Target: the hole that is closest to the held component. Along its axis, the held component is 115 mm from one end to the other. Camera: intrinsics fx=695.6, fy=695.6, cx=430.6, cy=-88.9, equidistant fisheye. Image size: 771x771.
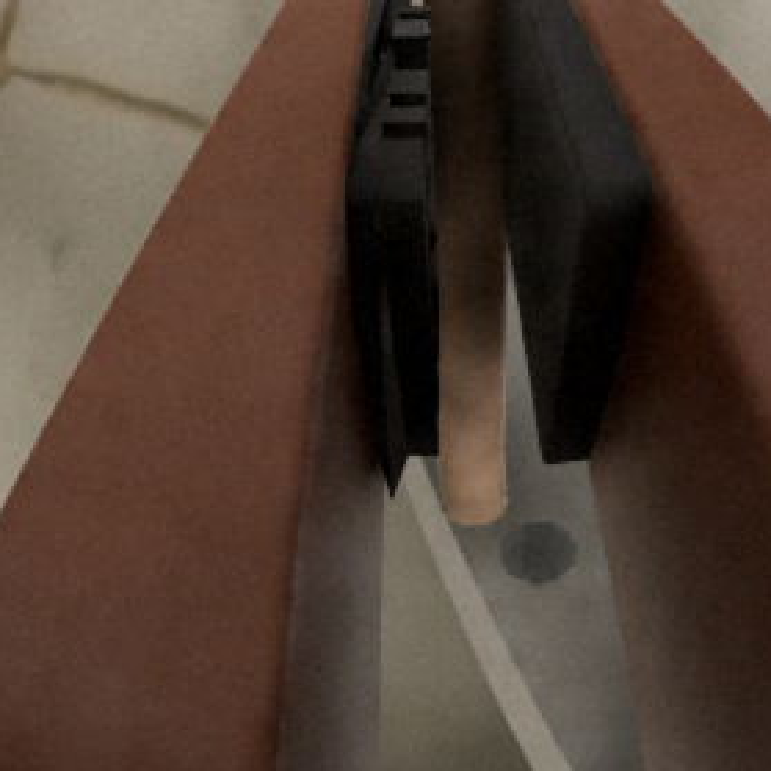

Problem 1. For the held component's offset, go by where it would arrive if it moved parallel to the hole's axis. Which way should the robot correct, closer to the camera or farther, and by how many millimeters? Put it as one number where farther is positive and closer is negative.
-3 mm

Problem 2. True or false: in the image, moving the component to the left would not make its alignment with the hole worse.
False

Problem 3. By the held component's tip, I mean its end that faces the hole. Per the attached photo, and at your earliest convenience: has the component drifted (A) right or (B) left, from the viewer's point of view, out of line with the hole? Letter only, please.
B

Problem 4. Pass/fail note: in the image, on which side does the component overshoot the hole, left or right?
Left

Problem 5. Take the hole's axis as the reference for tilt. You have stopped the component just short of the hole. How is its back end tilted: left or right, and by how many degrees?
Left, 3°

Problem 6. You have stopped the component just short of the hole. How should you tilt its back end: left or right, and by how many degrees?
Right, 3°

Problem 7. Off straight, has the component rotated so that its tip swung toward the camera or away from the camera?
Toward the camera

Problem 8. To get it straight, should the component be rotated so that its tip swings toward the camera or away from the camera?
Away from the camera
